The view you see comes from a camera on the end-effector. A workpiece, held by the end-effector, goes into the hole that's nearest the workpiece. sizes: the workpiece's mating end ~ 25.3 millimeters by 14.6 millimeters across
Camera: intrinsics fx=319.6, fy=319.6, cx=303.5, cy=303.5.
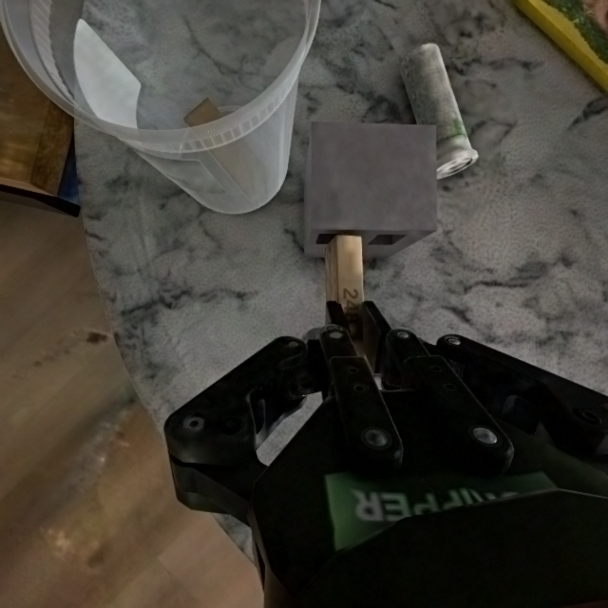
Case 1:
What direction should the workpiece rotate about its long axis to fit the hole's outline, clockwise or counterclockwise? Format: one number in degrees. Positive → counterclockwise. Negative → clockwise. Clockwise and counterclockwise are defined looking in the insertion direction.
7.7
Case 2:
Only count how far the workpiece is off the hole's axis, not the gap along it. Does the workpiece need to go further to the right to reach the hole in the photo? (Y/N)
N
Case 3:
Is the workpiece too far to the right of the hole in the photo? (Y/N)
Y
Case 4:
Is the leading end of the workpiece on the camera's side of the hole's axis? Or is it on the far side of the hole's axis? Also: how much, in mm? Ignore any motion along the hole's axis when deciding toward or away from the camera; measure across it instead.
Can't tell exactly from this view: somewhere between 11 mm to the camera's side and 0 mm. A closer look or another angle would help.
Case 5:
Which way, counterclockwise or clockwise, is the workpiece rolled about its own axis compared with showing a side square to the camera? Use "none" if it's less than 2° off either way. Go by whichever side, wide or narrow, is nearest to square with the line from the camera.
clockwise
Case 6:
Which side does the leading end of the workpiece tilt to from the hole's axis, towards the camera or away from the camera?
away
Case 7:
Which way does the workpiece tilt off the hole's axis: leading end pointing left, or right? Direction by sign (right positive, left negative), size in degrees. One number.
-0.6
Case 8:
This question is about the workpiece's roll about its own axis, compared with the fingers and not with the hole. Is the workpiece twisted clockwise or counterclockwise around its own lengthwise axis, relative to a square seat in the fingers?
clockwise
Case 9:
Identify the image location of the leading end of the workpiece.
[342, 242]
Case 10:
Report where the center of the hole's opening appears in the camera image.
[330, 239]
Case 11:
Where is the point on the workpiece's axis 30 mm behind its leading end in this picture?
[342, 294]
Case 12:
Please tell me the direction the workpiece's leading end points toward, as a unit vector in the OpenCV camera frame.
[0.00, -0.99, 0.11]
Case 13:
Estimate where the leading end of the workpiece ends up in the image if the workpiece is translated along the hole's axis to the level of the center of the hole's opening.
[342, 236]
